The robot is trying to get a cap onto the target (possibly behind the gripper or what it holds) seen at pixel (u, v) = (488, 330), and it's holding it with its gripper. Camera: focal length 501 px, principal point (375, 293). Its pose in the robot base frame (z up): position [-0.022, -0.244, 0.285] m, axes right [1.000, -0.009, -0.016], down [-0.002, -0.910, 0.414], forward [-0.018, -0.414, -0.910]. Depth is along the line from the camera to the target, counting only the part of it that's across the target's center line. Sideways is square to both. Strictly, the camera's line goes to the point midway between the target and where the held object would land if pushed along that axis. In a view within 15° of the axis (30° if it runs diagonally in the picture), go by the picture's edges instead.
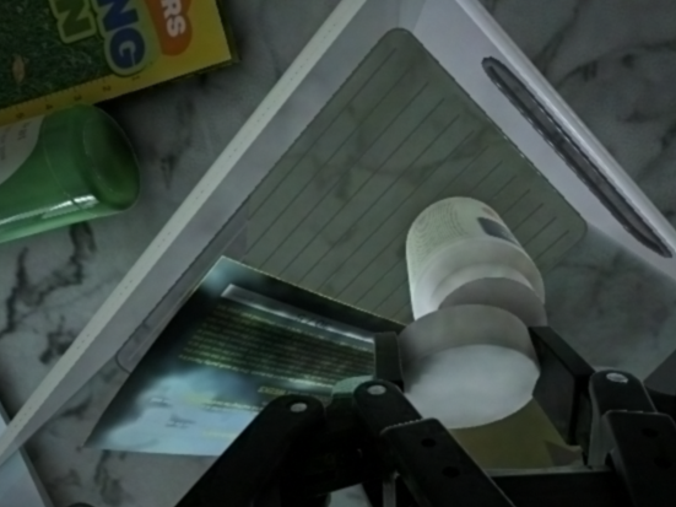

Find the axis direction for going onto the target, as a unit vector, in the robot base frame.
[0.00, 0.00, -1.00]

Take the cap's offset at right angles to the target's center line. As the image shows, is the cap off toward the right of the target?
No

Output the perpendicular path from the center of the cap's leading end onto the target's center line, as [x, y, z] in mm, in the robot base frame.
[11.6, 2.9, 0.0]

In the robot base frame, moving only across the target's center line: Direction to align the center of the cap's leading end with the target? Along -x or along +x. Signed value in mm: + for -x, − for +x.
-11.6

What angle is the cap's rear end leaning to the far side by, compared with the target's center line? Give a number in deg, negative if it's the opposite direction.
20
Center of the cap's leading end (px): (459, 352)
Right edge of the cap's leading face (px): (529, 335)
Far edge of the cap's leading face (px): (474, 388)
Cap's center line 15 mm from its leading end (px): (466, 389)
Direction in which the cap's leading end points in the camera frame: [-0.04, -0.70, 0.71]
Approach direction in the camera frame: [0.02, -0.41, 0.91]
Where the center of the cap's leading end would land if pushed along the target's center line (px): (455, 337)
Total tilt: 20°
